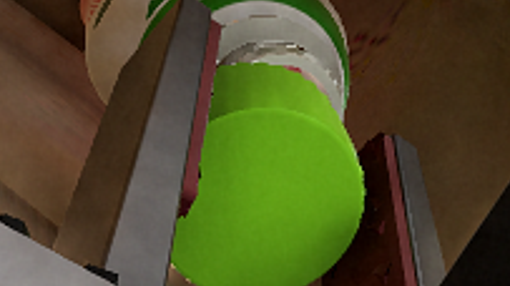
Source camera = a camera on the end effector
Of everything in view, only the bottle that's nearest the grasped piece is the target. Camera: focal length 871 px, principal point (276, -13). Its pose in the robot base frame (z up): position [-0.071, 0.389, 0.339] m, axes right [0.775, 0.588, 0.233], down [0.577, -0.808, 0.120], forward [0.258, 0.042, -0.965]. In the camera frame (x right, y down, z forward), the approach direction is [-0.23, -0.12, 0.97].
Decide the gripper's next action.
Tilt the grasped piece's tail end 5° to the right and 8° toward the top of the picture, pivoting on its leading end. Shift the grasped piece 11.0 mm to the right and 1.2 mm toward the bottom of the picture. Then push it straight on.
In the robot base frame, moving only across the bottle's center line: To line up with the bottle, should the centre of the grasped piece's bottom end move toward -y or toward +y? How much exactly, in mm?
+y, 5.7 mm
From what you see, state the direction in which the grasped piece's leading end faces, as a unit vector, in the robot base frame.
[-0.02, 0.16, -0.99]
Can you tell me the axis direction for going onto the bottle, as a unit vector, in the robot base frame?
[0.00, 0.00, -1.00]
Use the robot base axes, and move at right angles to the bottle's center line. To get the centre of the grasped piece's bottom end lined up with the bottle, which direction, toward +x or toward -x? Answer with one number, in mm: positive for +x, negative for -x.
9.5
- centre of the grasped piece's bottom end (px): (246, 155)
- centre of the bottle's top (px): (279, 119)
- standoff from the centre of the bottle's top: 23.3 mm
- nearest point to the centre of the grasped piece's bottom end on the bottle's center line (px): (314, 158)
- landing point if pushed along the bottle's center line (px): (221, 116)
